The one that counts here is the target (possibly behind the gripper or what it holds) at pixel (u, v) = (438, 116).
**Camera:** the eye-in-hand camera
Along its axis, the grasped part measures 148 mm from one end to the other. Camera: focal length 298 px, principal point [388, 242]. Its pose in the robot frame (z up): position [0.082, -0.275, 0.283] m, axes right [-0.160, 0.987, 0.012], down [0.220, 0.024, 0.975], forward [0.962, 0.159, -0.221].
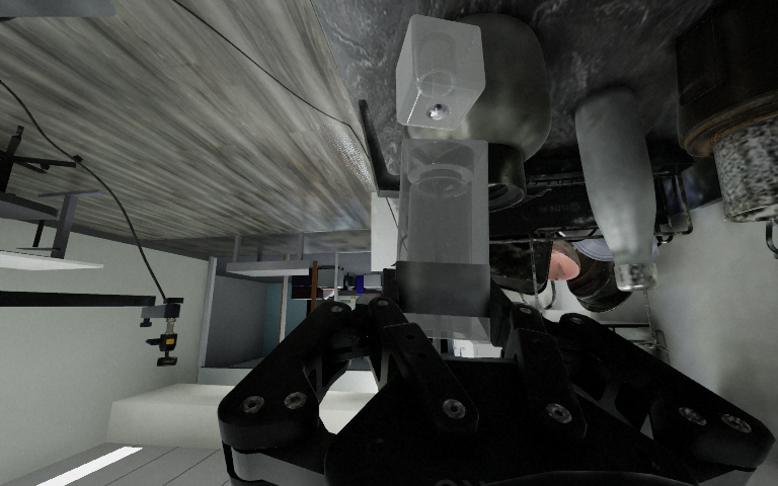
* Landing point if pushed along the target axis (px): [437, 110]
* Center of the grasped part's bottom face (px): [440, 158]
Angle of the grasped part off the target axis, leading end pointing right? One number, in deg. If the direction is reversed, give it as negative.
4
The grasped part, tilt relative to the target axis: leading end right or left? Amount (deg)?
Right, 4 degrees
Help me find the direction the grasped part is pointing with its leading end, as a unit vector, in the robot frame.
[-0.04, 0.06, -1.00]
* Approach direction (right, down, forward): [-0.01, -0.98, 0.22]
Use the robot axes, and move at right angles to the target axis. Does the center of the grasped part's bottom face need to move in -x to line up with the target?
No
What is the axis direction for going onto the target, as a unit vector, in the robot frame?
[0.00, 0.00, -1.00]
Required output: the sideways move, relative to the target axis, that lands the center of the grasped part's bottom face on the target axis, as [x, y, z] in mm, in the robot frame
[5.0, 2.1, 0.0]
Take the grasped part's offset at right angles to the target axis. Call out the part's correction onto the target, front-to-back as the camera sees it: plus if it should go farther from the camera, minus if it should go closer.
+5 mm
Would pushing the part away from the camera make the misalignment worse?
No
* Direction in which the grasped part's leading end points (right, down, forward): [0.05, -0.98, 0.19]
